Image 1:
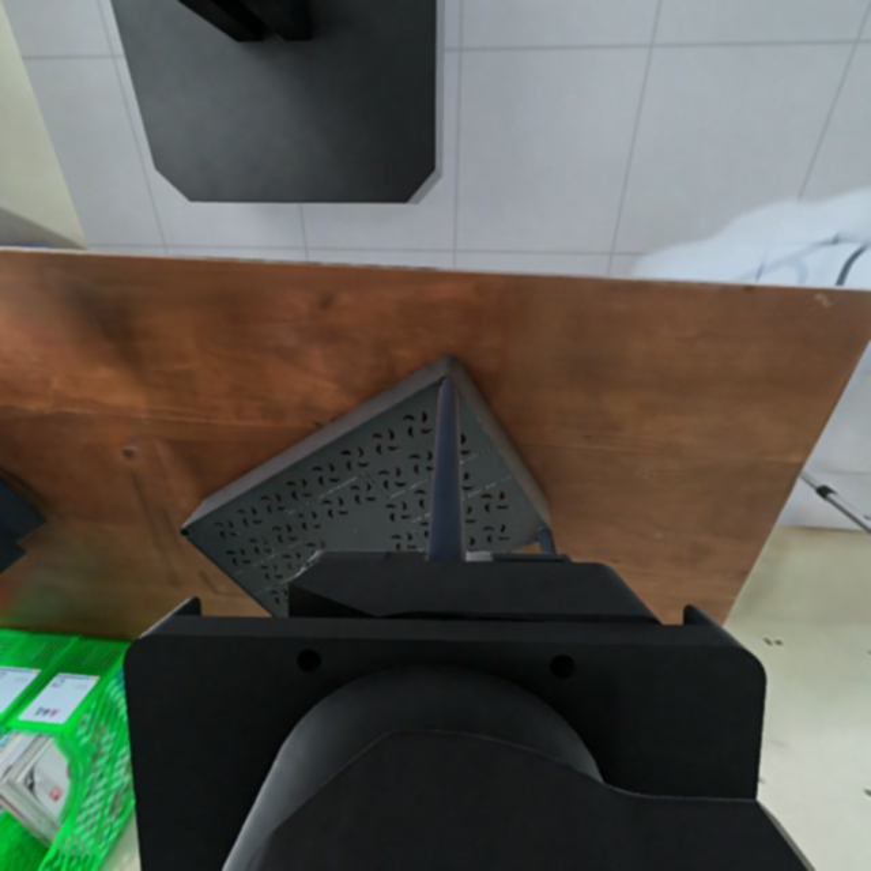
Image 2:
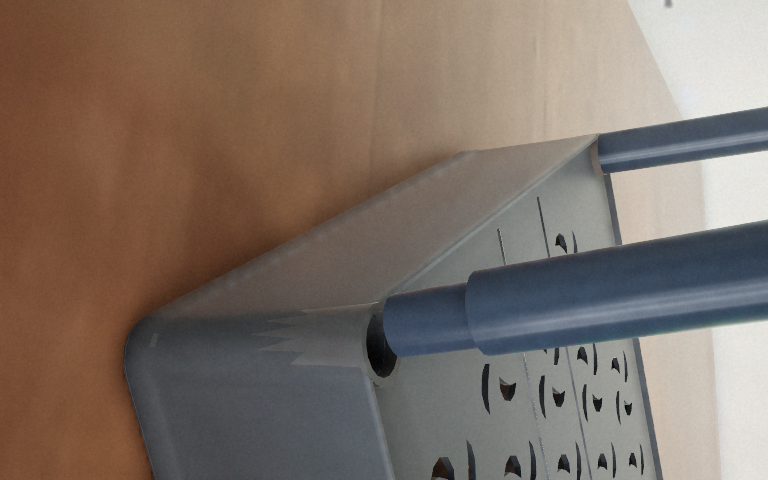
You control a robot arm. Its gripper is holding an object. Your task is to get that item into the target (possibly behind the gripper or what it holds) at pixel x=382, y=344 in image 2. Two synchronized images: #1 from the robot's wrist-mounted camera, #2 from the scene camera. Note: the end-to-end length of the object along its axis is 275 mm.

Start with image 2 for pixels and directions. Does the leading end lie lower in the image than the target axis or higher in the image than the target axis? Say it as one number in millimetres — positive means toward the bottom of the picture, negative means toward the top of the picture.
-3.4

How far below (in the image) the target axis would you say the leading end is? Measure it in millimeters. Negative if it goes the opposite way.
-3.4

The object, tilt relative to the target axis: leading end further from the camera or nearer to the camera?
further

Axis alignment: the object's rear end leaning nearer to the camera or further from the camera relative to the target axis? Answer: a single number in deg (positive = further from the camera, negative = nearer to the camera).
-2
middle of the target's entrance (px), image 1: (445, 383)
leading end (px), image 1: (448, 383)
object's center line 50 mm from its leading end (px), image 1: (448, 403)
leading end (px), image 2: (399, 325)
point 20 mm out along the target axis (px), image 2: (476, 338)
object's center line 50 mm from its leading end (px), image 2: (658, 286)
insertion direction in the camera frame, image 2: [-0.88, 0.11, 0.46]
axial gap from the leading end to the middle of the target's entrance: 4.5 mm
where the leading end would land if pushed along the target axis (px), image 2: (378, 327)
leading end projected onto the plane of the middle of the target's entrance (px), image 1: (449, 382)

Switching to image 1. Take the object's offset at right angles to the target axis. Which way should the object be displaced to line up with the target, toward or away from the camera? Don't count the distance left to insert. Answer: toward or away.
away

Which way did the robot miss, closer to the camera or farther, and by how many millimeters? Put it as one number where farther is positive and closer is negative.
-2.1 mm
